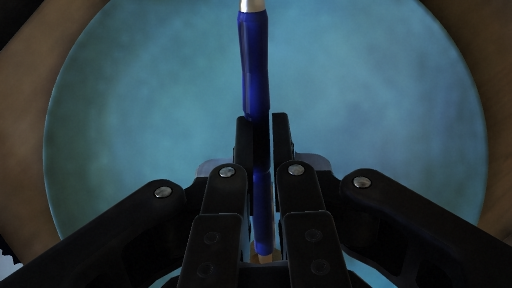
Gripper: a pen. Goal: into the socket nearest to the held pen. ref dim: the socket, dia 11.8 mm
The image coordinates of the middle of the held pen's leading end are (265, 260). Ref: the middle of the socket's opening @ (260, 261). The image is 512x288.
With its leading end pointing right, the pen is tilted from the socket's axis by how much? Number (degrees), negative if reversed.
0
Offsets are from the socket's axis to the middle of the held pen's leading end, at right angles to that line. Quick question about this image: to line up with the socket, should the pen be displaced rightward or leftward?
It should be displaced leftward.
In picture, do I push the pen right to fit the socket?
No
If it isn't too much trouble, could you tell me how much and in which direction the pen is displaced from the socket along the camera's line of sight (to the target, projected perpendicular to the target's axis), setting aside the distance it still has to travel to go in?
1.9 mm toward the camera
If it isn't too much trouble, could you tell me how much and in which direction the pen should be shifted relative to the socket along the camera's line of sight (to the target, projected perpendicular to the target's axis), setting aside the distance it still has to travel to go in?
1.9 mm away from the camera
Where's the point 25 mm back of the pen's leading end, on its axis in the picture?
(263, 225)
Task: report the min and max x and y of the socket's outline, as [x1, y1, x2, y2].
[249, 252, 271, 270]
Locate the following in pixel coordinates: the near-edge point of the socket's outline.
(261, 270)
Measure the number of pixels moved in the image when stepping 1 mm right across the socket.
1.9
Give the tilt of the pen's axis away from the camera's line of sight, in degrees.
41
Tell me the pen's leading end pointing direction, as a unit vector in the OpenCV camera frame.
[0.05, 0.85, 0.52]
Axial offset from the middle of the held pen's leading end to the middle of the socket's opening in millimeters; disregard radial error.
2.0 mm
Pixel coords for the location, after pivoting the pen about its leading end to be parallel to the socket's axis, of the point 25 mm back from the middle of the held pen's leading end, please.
(263, 225)
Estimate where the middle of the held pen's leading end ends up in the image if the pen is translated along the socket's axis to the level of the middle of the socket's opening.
(265, 263)
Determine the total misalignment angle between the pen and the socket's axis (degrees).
0
